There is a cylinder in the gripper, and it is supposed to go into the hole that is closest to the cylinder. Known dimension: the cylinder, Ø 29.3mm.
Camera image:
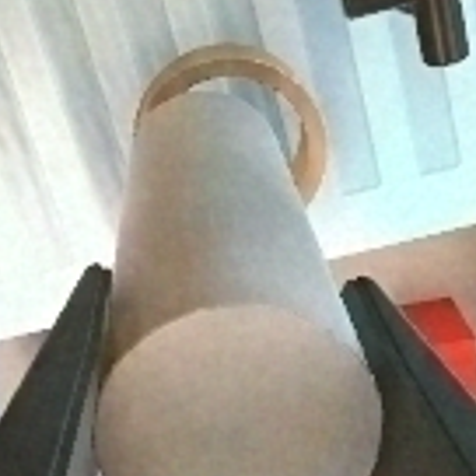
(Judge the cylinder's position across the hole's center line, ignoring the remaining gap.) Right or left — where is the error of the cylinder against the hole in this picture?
Left
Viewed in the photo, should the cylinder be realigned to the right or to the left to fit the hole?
Right
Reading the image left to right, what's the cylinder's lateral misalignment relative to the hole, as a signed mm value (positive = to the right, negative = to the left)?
-5 mm
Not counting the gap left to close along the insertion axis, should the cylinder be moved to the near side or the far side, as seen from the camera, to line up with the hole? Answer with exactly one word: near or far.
far
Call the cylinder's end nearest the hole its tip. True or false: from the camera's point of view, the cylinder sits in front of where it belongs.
True
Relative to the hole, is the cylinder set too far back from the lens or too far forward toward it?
Too far forward toward the lens, 2 mm.
